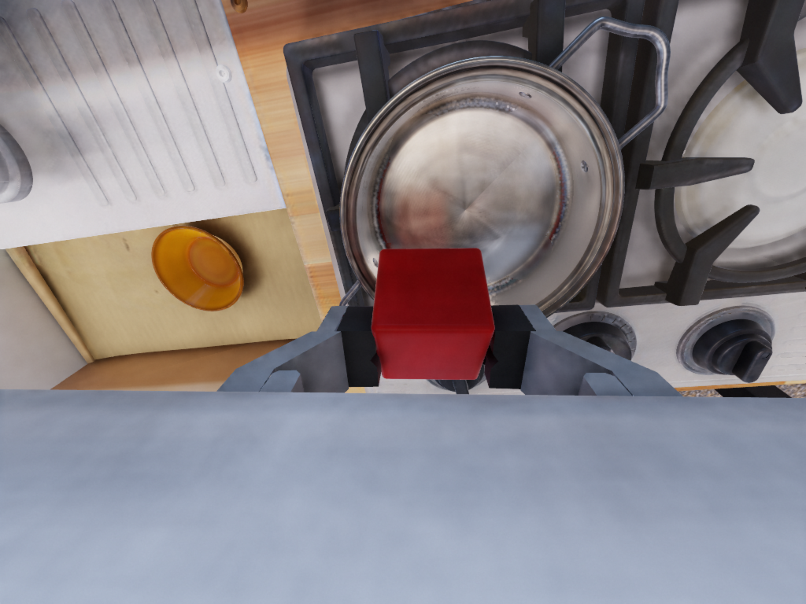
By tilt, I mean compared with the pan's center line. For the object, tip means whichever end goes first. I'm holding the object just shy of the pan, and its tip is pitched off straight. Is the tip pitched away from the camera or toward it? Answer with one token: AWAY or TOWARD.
TOWARD
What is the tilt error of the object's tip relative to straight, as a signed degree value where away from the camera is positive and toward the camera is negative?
-23°
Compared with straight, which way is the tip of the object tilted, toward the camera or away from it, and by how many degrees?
Toward the camera, 23°
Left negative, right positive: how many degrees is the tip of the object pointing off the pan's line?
6°
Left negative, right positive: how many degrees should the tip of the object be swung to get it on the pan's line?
-6°
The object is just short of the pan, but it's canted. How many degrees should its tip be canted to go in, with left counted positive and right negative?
+6°
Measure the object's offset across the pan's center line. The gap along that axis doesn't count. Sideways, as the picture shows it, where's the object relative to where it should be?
Too far left
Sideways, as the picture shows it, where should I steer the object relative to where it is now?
Further right
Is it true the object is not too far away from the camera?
No
